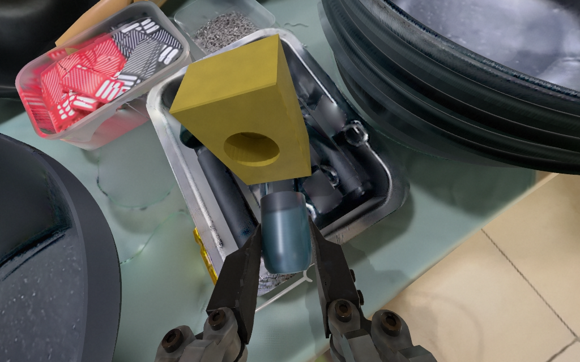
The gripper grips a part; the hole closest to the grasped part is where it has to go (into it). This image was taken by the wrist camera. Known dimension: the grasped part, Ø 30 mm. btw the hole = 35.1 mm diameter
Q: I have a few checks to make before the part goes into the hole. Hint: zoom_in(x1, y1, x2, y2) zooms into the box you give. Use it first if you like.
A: zoom_in(140, 100, 350, 310)
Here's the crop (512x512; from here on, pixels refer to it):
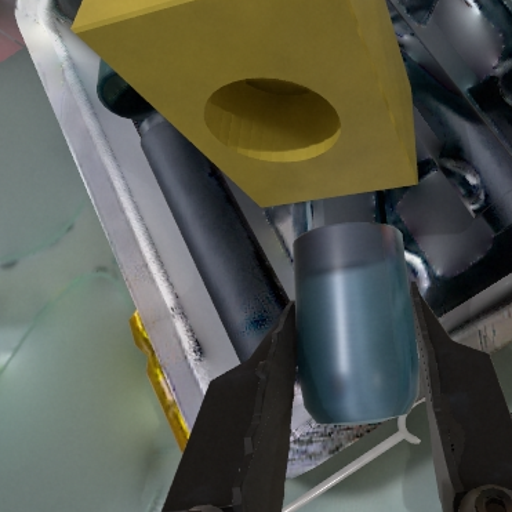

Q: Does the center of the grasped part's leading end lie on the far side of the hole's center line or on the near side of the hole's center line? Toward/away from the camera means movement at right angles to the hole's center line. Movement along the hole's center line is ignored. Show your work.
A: Leading end at [347, 239], hole at [273, 125]
Gap along the axis ≈ 24.0 mm
Pushed straight in, it lands at [348, 165]
Its miss has a component of 34.9 px to the far side
Scale that way ≈ 2.04 px/mm
Offset = 34.9 / 2.04 = 17.1 mm
Final answer: Far side

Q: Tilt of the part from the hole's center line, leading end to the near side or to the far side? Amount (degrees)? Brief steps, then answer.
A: If it were straight, the part would be seen about 67° from end-on
It's seen about 74° from end-on
Its rear end leans 74 - 67 = 7° to the far side, so its leading end points to the near side
Final answer: 7° to the near side
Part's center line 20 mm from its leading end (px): [354, 313]
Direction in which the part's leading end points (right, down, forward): [-0.10, -0.93, 0.36]
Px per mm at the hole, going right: 3.9
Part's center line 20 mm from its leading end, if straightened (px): [346, 311]
